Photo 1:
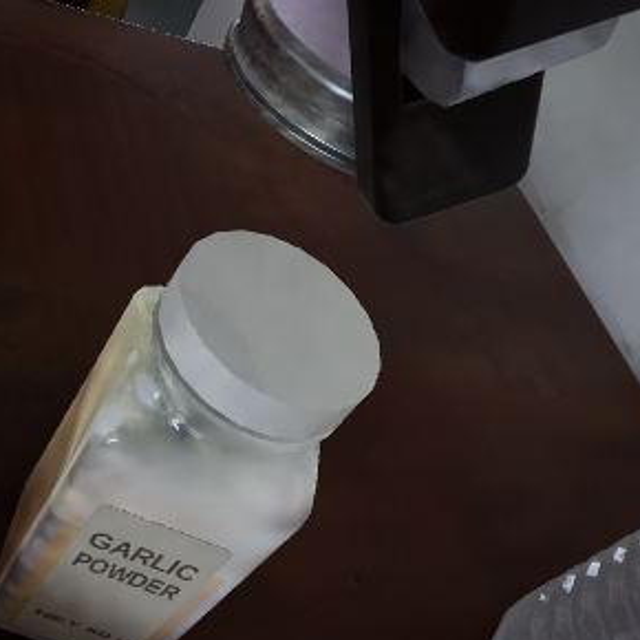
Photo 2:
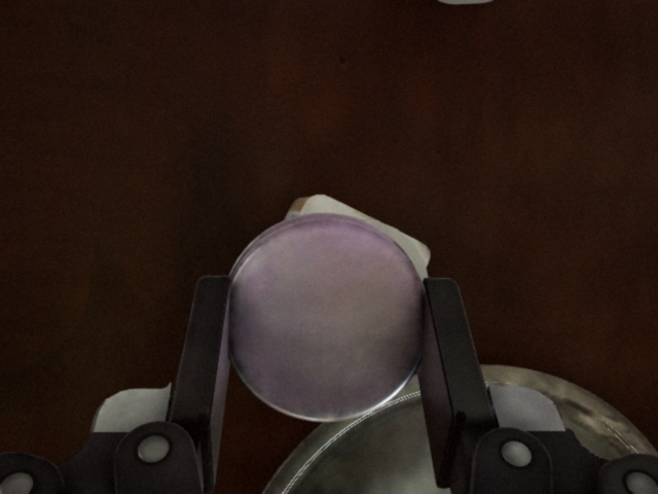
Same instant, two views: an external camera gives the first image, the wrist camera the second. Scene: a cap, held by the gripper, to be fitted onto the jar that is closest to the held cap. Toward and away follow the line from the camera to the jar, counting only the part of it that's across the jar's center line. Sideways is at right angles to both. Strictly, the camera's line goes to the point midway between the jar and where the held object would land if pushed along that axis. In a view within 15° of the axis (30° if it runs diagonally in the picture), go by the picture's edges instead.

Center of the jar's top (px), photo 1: [284, 314]
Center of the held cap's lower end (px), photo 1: [360, 99]
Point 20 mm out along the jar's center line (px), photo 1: [347, 233]
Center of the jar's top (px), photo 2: [360, 289]
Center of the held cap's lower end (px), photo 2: [324, 312]
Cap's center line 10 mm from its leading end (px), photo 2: [327, 324]
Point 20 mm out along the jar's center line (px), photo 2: [374, 299]
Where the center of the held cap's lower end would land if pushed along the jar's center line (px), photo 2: [309, 293]
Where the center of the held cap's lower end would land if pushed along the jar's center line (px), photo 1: [254, 252]
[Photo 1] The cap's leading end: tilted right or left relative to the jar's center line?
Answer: Right
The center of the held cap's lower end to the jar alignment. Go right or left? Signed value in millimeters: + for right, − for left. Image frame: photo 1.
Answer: +10
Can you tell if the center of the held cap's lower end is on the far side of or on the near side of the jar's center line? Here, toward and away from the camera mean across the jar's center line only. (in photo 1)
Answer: Far side
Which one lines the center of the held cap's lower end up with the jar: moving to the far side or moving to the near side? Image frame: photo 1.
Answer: Near side
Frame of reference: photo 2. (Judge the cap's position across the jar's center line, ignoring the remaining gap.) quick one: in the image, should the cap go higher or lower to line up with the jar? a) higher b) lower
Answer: a
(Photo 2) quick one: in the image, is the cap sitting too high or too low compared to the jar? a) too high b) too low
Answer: b
